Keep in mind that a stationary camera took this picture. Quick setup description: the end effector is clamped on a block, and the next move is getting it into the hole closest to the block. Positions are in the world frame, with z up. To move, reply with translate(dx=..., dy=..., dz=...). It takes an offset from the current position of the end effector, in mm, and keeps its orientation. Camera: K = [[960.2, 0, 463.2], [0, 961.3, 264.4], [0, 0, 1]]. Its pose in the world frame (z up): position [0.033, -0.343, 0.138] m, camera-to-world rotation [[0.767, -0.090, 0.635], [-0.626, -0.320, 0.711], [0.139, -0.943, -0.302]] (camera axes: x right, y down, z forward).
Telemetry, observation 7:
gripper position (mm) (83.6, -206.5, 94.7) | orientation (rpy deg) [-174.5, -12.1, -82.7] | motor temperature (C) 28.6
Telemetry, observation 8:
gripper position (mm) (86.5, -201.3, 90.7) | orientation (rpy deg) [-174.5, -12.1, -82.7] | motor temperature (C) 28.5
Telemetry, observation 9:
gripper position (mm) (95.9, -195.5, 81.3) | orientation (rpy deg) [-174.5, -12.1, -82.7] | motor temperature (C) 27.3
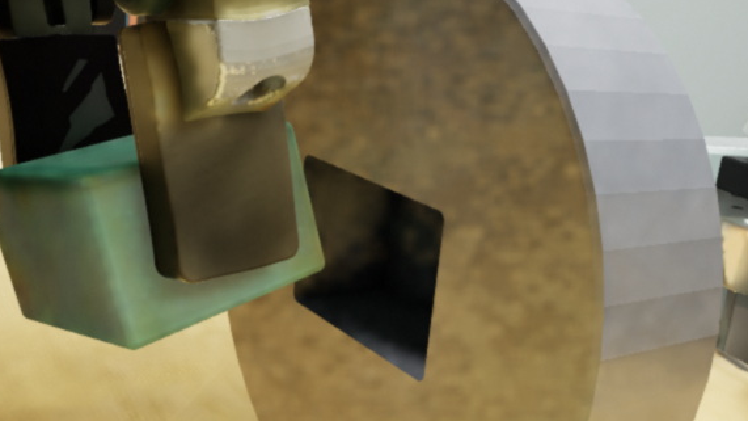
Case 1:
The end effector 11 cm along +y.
translate(dx=0.0, dy=110.0, dz=0.0)

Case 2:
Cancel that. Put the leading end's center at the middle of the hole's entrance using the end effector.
translate(dx=15.0, dy=-16.2, dz=-9.0)

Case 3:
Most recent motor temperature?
27.3 C
